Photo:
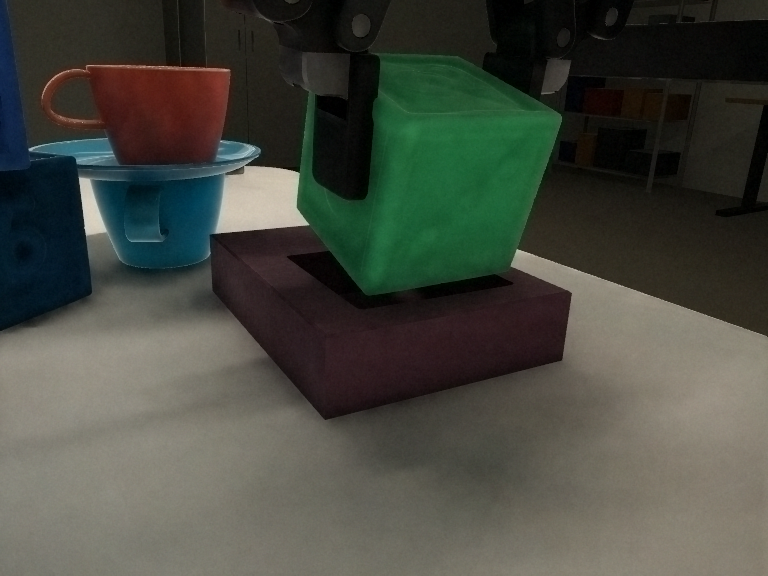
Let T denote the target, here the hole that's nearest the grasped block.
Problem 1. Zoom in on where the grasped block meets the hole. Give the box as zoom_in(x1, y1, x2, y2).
zoom_in(190, 40, 580, 430)
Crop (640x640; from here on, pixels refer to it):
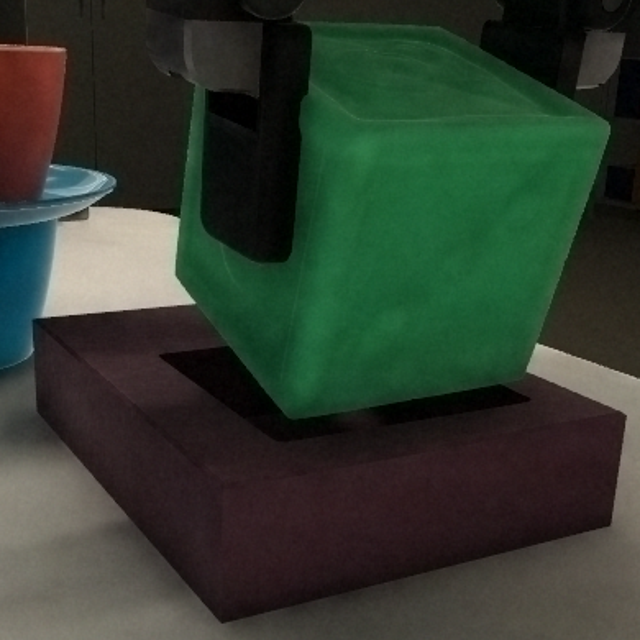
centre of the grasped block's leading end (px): (343, 328)
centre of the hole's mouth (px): (337, 376)
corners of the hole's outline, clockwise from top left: (155, 354), (379, 328), (537, 400), (278, 443)
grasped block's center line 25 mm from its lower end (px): (367, 215)
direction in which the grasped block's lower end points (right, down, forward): [-0.17, 0.81, 0.56]
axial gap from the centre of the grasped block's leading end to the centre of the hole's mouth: 10 mm
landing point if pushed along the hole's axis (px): (341, 376)
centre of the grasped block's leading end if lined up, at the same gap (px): (339, 328)
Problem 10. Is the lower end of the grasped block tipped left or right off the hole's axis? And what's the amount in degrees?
left, 8 degrees
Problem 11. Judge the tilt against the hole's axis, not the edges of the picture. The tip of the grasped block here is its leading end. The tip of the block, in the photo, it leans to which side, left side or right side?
left
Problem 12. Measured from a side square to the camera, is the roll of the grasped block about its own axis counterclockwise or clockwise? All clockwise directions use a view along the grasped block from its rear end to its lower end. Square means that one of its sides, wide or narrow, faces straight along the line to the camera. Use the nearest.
counterclockwise
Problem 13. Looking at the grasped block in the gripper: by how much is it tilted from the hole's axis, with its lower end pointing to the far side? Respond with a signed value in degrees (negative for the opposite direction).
15
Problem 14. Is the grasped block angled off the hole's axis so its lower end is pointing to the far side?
yes
